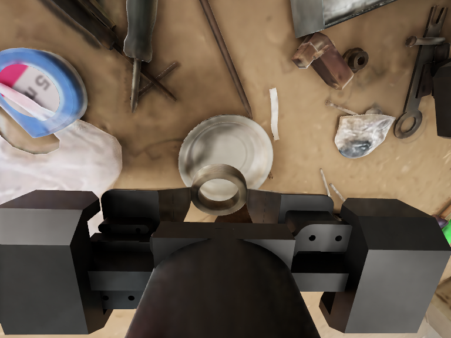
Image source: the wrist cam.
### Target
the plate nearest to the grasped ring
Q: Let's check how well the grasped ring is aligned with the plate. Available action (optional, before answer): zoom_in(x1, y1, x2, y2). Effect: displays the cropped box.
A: zoom_in(130, 110, 320, 300)
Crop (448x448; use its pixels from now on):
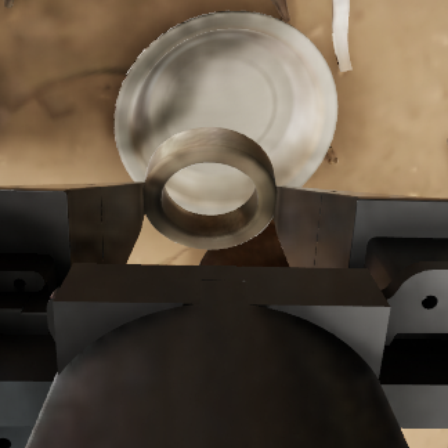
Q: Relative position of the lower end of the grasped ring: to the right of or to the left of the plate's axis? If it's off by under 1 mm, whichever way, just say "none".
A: left
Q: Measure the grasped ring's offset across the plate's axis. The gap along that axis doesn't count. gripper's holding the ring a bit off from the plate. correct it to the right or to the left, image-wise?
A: to the right
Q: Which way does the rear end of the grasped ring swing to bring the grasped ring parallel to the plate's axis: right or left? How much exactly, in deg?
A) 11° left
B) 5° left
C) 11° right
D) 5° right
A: C
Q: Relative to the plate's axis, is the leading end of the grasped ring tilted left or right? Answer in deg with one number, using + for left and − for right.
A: -11
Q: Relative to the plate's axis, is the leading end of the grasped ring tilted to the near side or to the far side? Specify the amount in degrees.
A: 4° to the near side
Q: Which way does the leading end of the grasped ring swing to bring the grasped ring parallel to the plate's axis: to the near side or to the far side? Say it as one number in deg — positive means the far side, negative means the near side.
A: 4
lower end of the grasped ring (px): (210, 179)
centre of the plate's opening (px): (230, 127)
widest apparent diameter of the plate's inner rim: 212 px
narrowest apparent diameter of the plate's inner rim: 189 px
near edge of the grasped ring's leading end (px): (188, 128)
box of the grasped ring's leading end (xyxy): [146, 125, 273, 226]
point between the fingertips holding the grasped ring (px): (213, 193)
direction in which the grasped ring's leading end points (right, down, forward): [-0.02, -0.55, 0.83]
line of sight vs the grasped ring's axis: 39°
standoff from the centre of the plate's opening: 37.9 mm
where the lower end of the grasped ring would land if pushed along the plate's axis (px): (197, 137)
